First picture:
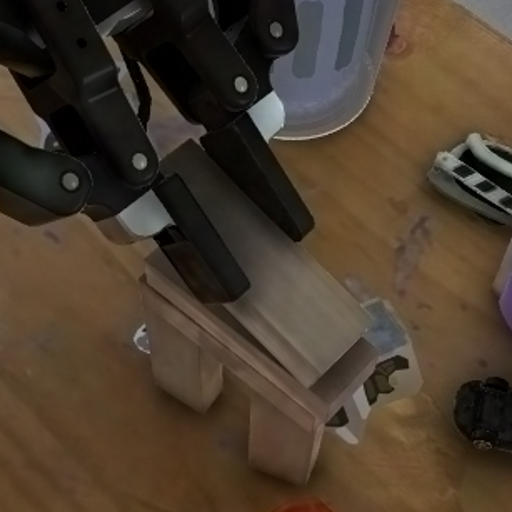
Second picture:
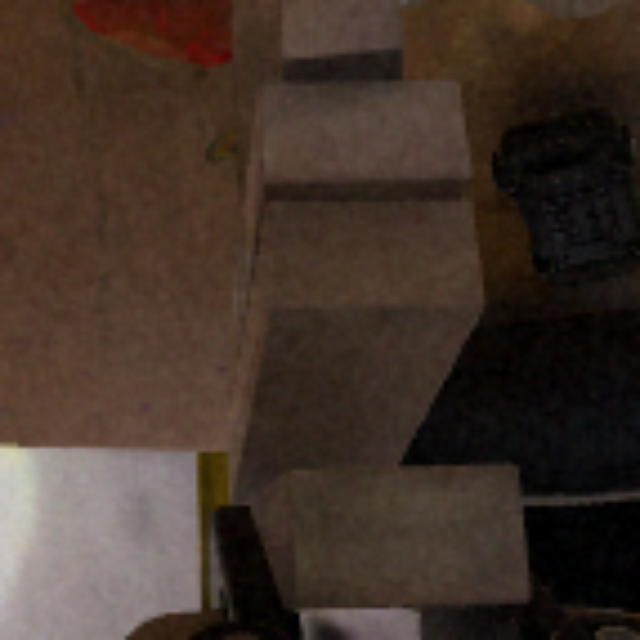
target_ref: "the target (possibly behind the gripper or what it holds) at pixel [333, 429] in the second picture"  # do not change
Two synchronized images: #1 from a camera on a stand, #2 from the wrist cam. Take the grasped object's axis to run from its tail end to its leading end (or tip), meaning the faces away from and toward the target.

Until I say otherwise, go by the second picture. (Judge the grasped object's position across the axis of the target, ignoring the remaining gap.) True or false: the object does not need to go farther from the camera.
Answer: False
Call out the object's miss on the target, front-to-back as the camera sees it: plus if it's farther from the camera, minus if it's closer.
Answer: -6 mm
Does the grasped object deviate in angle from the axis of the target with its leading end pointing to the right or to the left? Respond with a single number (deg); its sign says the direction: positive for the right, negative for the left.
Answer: 1
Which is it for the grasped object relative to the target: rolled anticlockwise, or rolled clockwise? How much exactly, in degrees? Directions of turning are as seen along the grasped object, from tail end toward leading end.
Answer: clockwise, 1°
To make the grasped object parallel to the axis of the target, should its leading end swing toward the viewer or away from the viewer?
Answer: away
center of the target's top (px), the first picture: (260, 303)
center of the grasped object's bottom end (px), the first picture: (243, 273)
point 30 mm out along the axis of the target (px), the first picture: (262, 248)
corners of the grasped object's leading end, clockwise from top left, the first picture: (124, 207), (183, 162), (360, 337), (306, 390)
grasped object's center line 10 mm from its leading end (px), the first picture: (250, 259)
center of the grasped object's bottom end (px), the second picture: (337, 497)
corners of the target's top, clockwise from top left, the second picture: (269, 307), (491, 306), (376, 511), (226, 511)
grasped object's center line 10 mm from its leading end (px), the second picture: (342, 572)
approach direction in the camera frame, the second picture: [0.00, -0.91, 0.42]
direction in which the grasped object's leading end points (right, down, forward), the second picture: [-0.03, -0.98, 0.20]
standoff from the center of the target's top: 12 mm
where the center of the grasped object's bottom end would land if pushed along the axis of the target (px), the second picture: (330, 413)
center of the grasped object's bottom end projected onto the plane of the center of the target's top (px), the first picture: (243, 294)
